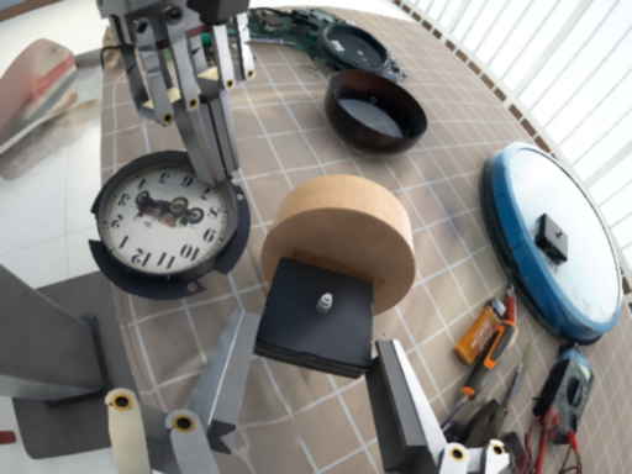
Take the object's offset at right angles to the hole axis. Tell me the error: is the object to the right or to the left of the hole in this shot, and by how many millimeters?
To the left, 7 millimeters
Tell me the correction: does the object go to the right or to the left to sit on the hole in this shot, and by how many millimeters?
To the right, 7 millimeters
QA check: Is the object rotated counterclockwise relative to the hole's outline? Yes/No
Yes
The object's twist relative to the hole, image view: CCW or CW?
CCW
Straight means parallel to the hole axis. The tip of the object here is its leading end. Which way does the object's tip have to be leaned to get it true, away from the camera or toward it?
Away
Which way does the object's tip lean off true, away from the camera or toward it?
Toward
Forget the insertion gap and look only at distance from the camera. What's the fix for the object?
Move it away from the camera.
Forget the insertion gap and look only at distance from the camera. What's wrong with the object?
Too close to the camera.
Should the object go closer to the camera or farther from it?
Farther
